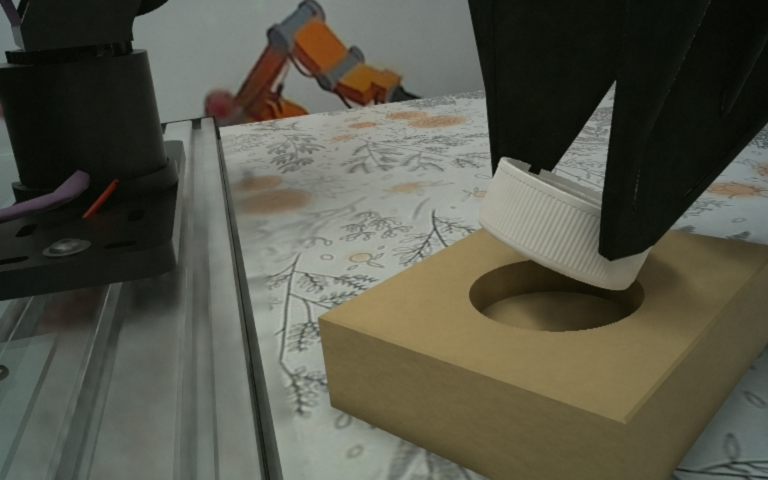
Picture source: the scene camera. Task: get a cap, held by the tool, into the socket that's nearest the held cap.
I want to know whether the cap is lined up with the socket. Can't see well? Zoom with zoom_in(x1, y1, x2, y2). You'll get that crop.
zoom_in(360, 70, 730, 440)
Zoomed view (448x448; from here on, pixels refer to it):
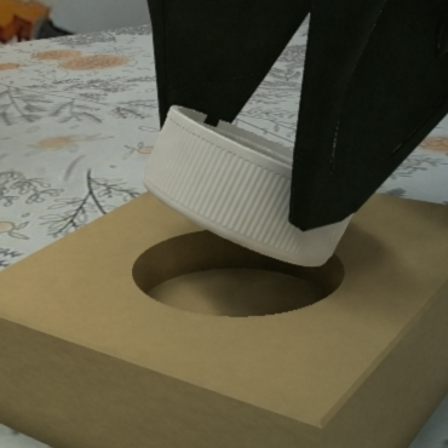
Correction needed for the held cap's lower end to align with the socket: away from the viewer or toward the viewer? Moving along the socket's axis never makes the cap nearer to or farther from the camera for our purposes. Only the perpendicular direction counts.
toward
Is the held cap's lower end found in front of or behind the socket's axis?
behind
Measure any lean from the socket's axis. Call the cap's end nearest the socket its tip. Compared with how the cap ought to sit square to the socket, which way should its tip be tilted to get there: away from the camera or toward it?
Away from the camera
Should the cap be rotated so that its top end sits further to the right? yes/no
no
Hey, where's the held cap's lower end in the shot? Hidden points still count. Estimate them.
(230, 221)
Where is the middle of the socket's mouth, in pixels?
(235, 267)
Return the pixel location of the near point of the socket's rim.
(236, 316)
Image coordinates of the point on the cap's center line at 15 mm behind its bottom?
(263, 153)
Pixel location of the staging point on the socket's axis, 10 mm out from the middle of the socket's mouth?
(234, 221)
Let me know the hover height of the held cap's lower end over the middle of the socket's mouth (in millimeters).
9 mm
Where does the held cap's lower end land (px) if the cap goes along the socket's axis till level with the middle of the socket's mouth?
(231, 261)
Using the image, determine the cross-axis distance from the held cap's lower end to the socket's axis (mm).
3 mm
